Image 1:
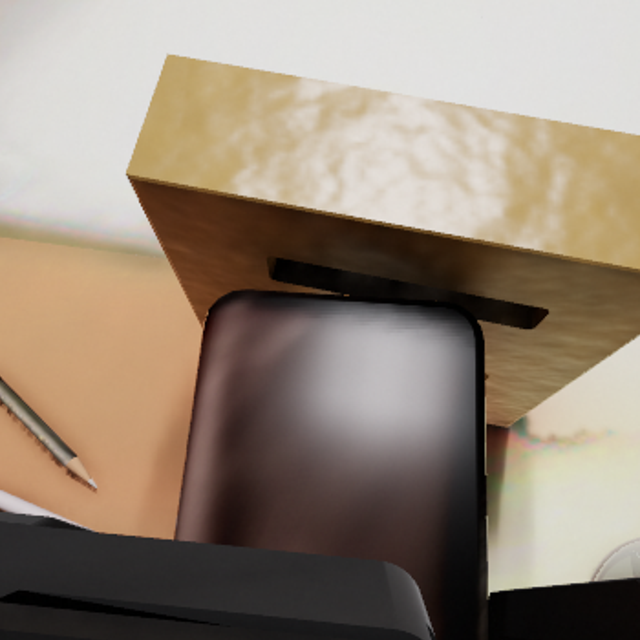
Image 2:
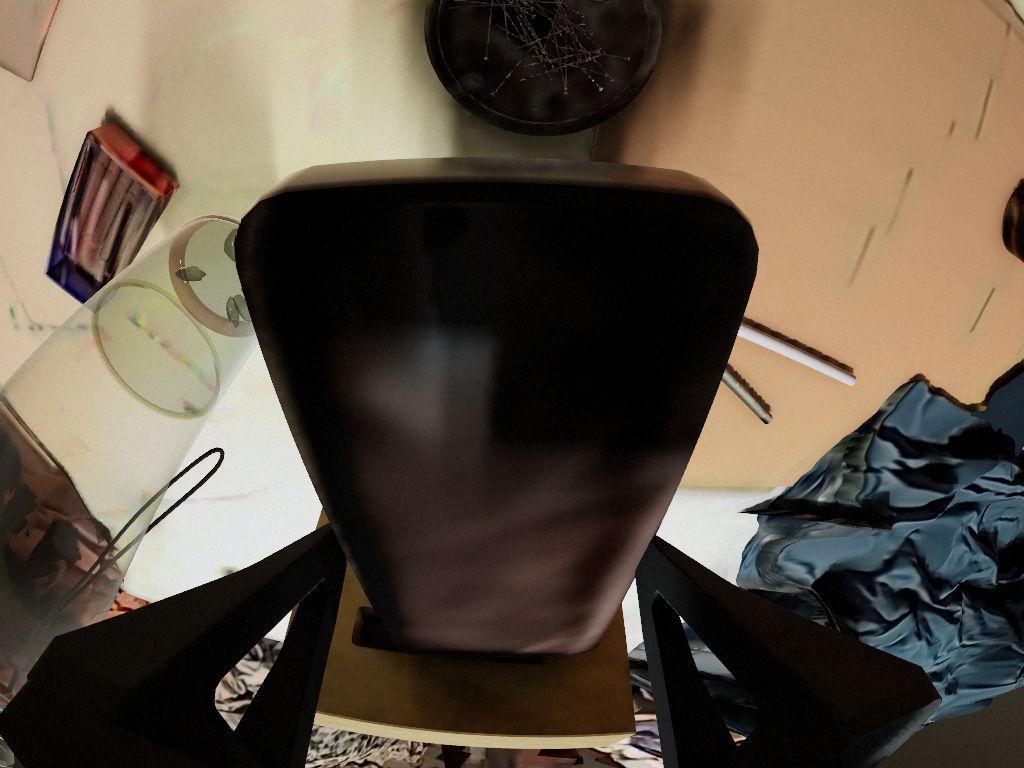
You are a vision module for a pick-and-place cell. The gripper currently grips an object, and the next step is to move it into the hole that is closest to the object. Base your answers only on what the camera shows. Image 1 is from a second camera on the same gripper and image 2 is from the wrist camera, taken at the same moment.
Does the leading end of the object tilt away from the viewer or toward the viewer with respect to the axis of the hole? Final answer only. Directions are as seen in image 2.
Away
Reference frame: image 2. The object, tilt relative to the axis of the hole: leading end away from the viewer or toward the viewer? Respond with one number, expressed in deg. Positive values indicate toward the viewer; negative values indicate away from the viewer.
-2
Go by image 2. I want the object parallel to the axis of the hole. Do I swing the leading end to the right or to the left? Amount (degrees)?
Left, 7°
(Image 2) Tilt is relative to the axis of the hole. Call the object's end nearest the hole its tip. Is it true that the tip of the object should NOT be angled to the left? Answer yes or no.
no
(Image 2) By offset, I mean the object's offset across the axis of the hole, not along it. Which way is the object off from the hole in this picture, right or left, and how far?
Right, 16 mm
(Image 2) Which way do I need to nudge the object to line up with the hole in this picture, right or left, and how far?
Left, 16 mm
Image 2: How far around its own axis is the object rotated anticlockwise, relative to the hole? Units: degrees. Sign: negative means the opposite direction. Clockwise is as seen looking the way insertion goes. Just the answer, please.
1
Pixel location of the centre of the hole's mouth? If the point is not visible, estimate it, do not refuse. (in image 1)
(403, 294)
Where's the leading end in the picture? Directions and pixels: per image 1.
(344, 301)
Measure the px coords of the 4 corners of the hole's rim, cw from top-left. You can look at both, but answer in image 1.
(265, 255), (552, 309), (532, 330), (269, 279)
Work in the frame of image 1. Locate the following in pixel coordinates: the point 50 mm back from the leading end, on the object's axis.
(333, 479)
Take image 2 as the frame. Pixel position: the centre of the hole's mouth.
(453, 638)
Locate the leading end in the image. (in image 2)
(495, 641)
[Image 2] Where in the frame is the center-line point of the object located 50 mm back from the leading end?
(494, 588)
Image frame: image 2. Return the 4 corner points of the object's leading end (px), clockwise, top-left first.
(413, 621), (577, 624), (580, 655), (410, 653)
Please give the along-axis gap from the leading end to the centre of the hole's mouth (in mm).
7 mm
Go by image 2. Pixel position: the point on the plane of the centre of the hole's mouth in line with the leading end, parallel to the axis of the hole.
(493, 646)
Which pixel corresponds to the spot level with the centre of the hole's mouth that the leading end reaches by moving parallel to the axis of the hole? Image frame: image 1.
(349, 280)
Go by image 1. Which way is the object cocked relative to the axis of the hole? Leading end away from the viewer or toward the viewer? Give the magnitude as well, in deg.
Away, 1°
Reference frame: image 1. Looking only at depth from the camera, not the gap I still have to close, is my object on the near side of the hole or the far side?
It's on the near side.
